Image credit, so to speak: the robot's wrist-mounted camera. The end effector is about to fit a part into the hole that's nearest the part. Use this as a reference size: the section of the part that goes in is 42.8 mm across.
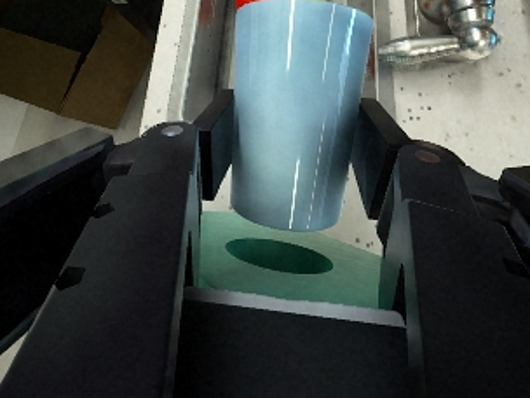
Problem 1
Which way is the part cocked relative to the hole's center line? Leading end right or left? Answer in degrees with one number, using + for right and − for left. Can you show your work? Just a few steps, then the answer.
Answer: Leading end at (284, 208)
50 mm back along its center line: (298, 66)
If it were straight, that would be at (300, 73)
The difference has a component of 2.7 px left
At about 2.67 px/mm, that's 2.7 / 2.67 = 1.0 mm
Its rear end leans asin(1.0 / 50) = 1° that way, so its leading end points right
So: 1
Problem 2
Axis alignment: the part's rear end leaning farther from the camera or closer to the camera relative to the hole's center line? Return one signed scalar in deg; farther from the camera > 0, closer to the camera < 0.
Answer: -13
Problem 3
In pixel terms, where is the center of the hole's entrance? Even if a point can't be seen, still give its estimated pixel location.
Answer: (278, 253)
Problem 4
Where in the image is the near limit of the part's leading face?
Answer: (281, 232)
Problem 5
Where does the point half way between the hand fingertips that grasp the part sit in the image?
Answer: (293, 120)
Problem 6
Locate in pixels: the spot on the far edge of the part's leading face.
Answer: (286, 191)
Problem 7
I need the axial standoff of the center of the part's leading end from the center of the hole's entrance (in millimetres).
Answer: 19.8 mm
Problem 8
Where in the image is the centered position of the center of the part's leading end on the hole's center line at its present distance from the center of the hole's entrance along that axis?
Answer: (284, 201)
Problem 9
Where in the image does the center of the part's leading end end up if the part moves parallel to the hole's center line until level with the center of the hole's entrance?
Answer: (276, 272)
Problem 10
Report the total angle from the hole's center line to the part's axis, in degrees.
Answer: 13°
